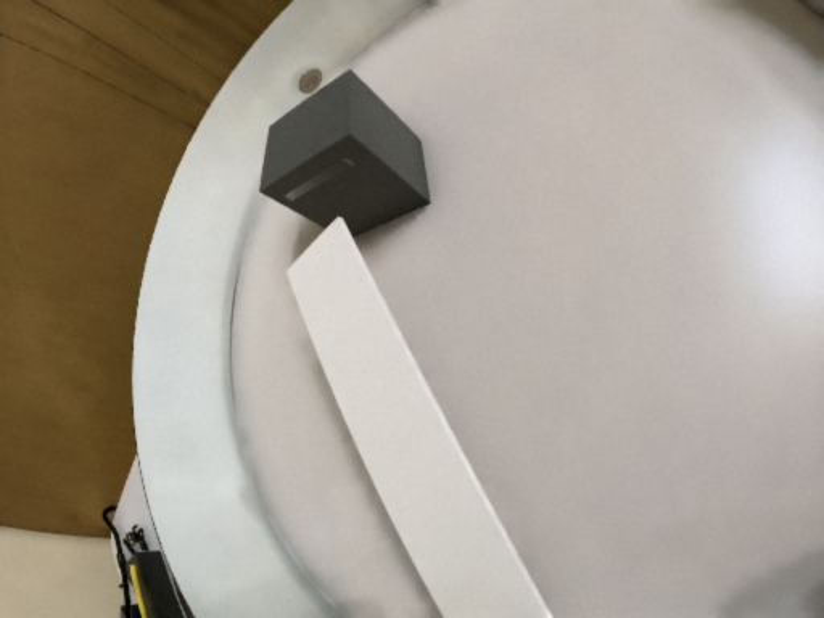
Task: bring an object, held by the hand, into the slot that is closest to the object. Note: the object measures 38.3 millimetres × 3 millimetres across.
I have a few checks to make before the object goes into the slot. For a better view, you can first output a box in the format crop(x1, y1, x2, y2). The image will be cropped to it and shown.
crop(120, 40, 590, 510)
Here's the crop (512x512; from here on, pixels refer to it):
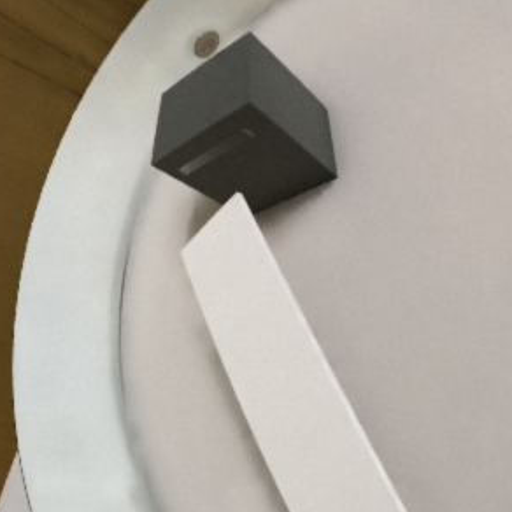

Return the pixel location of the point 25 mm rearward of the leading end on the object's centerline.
[228, 269]

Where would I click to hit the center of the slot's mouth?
[213, 153]

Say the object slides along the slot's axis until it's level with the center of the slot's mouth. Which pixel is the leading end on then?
[211, 149]

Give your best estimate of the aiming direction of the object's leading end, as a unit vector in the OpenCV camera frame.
[-0.44, -0.80, 0.41]

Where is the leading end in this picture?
[209, 222]

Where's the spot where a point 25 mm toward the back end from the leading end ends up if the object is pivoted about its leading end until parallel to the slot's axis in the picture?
[208, 278]

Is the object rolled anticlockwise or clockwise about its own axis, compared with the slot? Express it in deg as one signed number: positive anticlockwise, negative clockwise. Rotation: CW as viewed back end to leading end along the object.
2

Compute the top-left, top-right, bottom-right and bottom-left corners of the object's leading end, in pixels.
[236, 191], [241, 193], [184, 251], [179, 250]

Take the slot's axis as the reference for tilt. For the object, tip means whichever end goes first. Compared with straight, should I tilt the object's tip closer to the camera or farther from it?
Closer to the camera.

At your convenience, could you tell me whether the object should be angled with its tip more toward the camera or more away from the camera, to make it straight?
Toward

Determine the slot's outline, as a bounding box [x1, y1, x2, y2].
[179, 130, 251, 173]

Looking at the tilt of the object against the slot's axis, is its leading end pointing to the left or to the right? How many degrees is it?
Left, 18°
